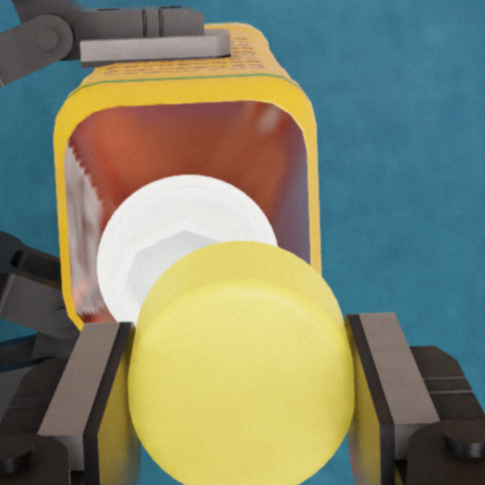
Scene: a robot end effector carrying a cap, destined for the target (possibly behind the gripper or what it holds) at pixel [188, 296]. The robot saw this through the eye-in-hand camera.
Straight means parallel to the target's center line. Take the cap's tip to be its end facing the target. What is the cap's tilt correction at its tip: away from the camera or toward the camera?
The tip needs 1.6° away from the camera.
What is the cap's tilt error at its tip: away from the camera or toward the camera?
The tip is off by 1.6° toward the camera.
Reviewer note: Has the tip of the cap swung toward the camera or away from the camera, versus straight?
The tip has swung 1.6° toward the camera.
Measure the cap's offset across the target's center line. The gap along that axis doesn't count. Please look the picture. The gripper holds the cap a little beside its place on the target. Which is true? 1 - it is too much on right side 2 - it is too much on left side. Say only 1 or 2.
1
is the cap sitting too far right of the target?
yes
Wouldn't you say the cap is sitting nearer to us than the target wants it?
No
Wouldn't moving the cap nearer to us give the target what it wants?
Yes
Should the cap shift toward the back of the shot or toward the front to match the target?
Toward the front
